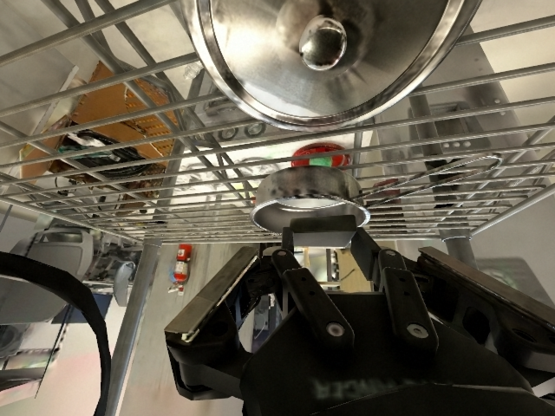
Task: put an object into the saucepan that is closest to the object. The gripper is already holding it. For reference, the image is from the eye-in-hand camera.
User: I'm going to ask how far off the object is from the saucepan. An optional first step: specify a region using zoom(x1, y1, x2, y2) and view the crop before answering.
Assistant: zoom(180, 90, 480, 390)
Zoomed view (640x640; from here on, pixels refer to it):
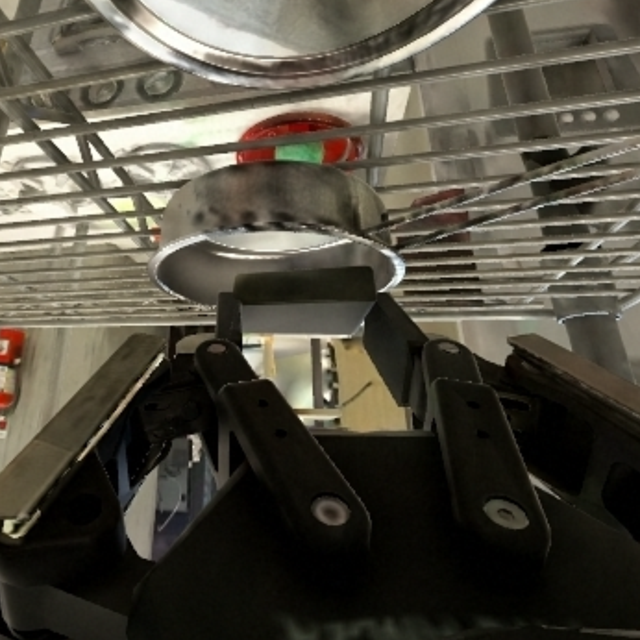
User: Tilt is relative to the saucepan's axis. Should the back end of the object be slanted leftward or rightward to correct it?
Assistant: It should be slanted leftward.
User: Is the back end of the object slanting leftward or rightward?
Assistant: It slants rightward.
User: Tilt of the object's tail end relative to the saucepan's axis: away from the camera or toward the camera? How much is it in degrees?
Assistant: Toward, 5.6°
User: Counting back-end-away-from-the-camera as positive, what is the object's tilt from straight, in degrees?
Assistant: -5.6 degrees
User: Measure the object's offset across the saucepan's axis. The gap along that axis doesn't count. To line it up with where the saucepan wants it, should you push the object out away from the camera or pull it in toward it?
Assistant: Push out
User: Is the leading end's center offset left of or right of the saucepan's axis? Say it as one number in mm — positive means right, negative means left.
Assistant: 11.3
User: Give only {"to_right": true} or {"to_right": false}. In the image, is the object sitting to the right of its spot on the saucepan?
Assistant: {"to_right": true}
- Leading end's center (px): (301, 285)
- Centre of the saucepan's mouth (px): (271, 281)
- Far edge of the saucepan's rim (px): (274, 312)
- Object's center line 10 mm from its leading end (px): (303, 310)
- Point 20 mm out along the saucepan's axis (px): (271, 330)
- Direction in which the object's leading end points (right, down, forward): [0.01, -0.87, 0.48]
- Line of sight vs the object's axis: 65.6°
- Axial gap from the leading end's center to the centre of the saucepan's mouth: 4.1 mm
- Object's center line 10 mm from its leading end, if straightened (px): (302, 311)
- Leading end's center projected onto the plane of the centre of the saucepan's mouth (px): (300, 275)
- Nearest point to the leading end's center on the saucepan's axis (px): (271, 291)
